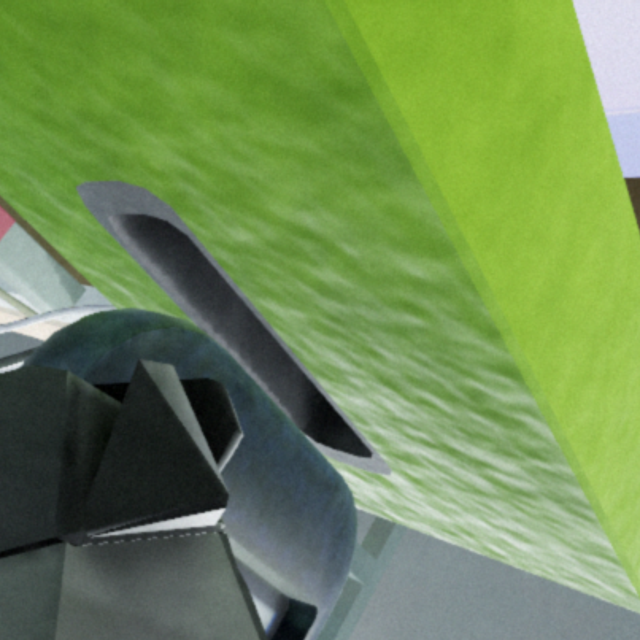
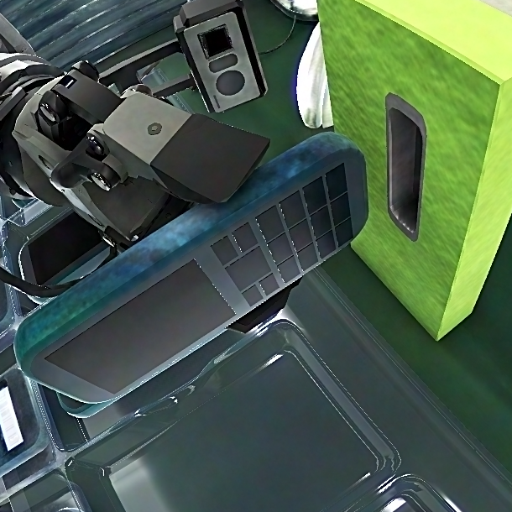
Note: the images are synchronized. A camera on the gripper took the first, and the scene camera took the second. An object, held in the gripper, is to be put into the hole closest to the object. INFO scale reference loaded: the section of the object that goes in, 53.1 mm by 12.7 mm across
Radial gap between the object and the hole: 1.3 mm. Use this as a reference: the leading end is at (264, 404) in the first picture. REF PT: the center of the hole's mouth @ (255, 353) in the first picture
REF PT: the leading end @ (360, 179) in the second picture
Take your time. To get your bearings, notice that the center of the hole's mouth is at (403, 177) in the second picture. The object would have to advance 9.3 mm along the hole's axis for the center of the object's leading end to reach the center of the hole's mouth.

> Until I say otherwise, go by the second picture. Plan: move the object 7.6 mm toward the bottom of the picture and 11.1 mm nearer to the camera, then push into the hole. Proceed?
Yes. It's already straight, so go ahead.
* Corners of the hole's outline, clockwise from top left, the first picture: (96, 213), (169, 214), (381, 463), (310, 442)
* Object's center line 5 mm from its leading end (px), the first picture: (243, 438)
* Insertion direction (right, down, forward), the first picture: [0.51, -0.81, 0.29]
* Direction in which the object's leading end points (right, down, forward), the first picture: [0.52, -0.81, 0.29]
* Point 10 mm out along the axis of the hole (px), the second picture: (380, 192)
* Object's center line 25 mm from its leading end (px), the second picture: (300, 216)
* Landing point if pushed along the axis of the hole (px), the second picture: (380, 166)
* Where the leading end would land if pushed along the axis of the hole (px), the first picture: (302, 343)
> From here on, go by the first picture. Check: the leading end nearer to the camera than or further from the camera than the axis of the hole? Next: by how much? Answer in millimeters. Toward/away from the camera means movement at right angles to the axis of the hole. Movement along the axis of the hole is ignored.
12.6 mm nearer
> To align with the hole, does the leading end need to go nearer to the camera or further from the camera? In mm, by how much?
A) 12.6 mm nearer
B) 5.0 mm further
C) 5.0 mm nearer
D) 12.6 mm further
D
